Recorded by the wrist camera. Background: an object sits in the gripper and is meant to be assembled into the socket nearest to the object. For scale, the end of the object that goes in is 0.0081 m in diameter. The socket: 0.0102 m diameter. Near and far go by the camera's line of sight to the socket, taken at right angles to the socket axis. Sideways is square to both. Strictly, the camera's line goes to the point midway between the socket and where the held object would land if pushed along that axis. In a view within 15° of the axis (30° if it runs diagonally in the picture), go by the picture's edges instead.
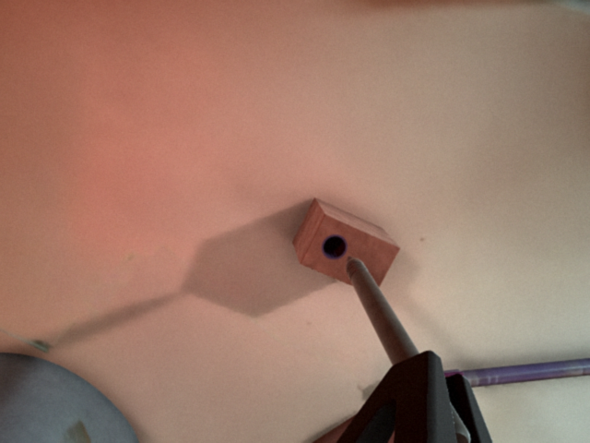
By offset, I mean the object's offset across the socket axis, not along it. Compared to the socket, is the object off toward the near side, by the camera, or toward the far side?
Toward the far side, 4.5 mm.
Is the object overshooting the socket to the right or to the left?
right
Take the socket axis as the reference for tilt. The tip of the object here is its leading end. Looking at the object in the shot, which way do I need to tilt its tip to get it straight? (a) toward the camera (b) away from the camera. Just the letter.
a
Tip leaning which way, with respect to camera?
Away from the camera.
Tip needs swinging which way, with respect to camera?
Toward the camera.
